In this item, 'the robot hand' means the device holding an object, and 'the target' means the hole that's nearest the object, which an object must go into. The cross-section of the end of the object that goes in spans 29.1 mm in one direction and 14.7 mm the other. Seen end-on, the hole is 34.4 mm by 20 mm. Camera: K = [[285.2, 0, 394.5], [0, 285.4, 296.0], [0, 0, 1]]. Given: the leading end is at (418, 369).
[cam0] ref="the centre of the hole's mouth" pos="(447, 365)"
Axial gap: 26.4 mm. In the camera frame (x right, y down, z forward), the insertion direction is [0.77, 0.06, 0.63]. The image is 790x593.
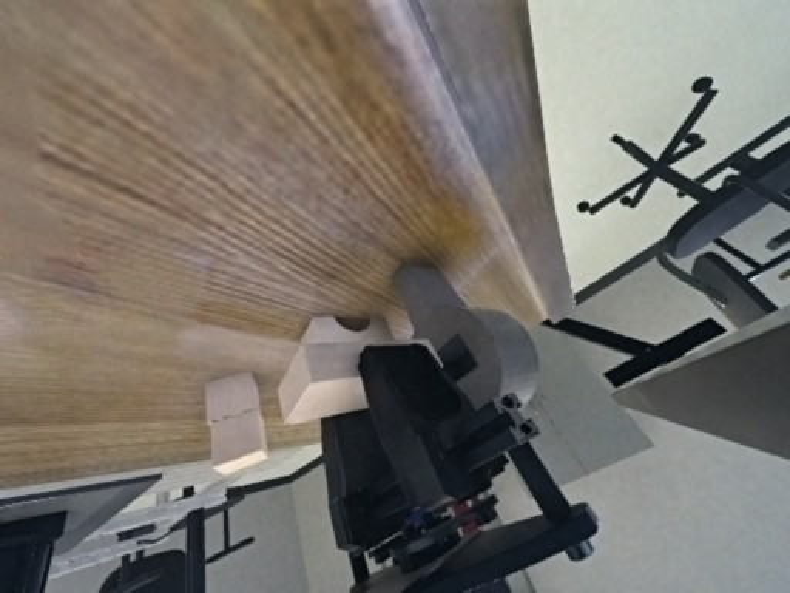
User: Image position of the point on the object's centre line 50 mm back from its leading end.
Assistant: (319, 383)
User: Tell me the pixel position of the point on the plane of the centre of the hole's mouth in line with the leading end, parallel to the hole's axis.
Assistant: (454, 364)
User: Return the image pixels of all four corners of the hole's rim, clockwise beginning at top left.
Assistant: (421, 365), (458, 331), (478, 365), (437, 397)
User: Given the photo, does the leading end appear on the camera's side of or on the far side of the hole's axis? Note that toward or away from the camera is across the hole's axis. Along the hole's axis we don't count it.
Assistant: Camera's side
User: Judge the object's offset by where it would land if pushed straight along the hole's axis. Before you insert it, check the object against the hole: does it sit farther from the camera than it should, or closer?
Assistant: Closer
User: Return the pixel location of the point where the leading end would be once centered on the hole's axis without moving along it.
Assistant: (411, 370)
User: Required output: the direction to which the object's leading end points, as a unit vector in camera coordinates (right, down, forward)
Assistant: [0.77, 0.06, 0.63]
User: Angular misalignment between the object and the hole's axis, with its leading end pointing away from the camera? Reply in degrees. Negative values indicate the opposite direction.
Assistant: 0
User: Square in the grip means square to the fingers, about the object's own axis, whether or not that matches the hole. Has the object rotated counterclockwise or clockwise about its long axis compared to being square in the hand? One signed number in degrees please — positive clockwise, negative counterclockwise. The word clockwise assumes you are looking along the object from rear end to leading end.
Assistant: -1
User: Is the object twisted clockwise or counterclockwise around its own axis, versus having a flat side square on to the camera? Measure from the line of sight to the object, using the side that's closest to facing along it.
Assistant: Counterclockwise
